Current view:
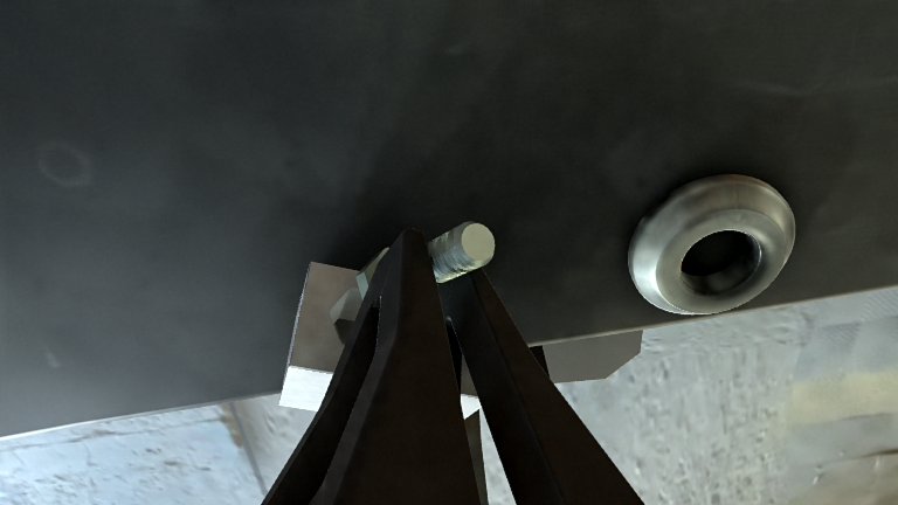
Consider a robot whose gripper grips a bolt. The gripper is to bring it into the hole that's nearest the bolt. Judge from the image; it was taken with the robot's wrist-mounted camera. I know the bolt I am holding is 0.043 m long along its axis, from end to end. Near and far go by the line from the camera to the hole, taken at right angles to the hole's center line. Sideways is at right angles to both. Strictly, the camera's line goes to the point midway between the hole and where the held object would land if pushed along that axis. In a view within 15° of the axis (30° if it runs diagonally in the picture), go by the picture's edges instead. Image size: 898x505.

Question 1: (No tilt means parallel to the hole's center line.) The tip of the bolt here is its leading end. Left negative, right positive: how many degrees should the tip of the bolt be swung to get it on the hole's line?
14°
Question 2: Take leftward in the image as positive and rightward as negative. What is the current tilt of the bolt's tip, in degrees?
14°
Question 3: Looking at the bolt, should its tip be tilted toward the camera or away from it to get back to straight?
toward
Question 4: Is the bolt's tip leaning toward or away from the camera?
It's leaning away from the camera.
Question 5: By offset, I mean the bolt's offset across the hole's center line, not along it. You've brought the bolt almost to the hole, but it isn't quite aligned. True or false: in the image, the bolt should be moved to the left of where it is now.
True
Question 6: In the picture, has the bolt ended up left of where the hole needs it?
No
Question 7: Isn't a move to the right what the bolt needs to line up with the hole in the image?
No
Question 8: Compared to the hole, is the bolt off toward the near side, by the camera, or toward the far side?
Toward the far side, 4 mm.
